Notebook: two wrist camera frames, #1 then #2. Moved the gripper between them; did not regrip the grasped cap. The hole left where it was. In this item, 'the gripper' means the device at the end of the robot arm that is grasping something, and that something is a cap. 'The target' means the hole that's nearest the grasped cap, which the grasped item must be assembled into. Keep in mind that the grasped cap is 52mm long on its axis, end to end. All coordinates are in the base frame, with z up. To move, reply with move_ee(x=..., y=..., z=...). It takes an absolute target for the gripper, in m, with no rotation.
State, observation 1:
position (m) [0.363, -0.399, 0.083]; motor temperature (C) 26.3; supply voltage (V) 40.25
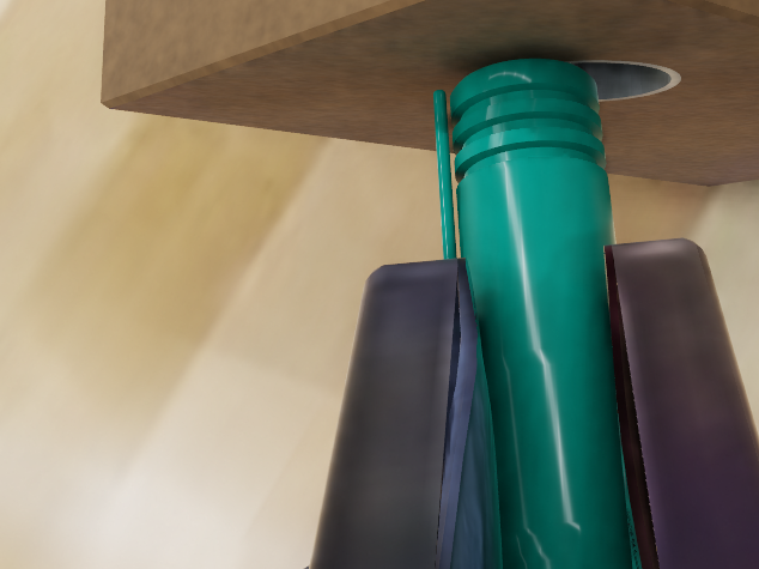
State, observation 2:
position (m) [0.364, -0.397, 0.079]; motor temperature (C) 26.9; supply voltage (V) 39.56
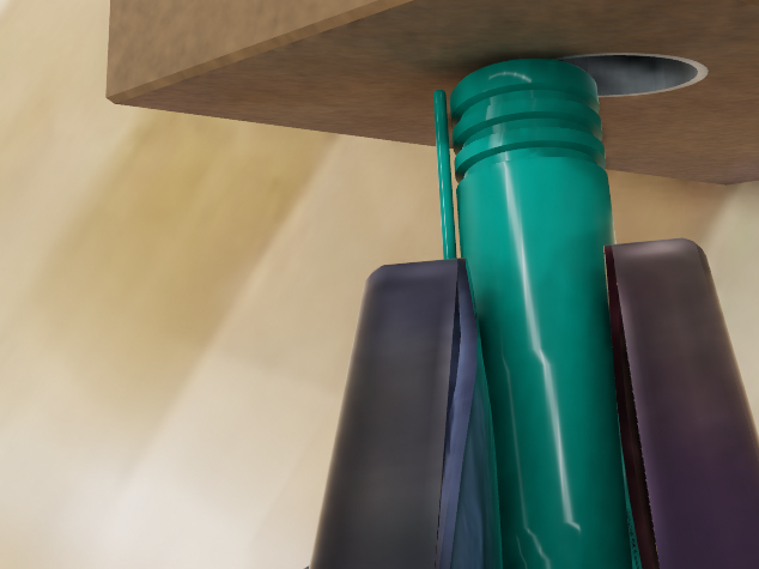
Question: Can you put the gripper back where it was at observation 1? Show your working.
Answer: Now at [0.364, -0.397, 0.079]
Move by [-0.001, -0.002, 0.004]
x: 0.364 - 0.001 = 0.363
y: -0.397 - 0.002 = -0.399
z: 0.079 + 0.004 = 0.083
Answer: move_ee(x=0.363, y=-0.399, z=0.083)

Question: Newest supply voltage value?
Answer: 39.56 V

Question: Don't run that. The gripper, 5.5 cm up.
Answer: move_ee(x=0.364, y=-0.397, z=0.134)
